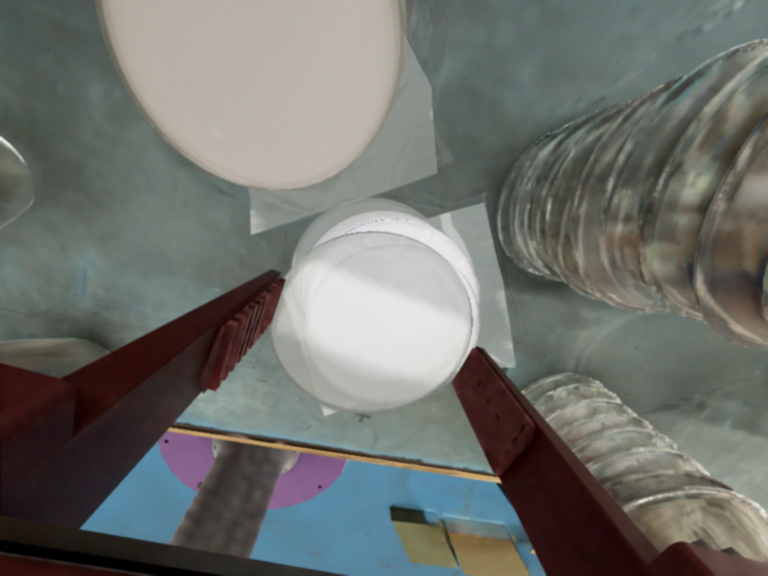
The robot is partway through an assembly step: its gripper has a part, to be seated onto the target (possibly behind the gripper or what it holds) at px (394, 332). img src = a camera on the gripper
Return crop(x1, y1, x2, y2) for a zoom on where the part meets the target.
crop(130, 90, 520, 480)
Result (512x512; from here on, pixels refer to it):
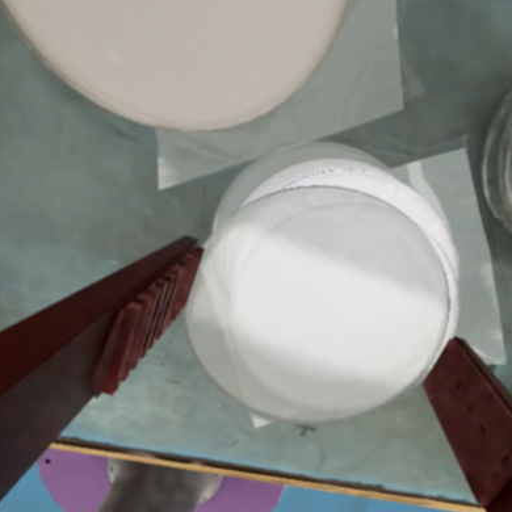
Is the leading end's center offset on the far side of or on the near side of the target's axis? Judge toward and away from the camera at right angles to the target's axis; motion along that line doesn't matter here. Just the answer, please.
Near side
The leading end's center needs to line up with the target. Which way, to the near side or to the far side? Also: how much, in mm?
Far side, 7.4 mm
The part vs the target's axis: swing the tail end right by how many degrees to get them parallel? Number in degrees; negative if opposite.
0.9
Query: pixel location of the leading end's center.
(318, 316)
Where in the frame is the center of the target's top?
(346, 318)
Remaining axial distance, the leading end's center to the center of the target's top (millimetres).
9.9 mm
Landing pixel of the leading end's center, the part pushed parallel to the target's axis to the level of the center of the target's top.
(318, 304)
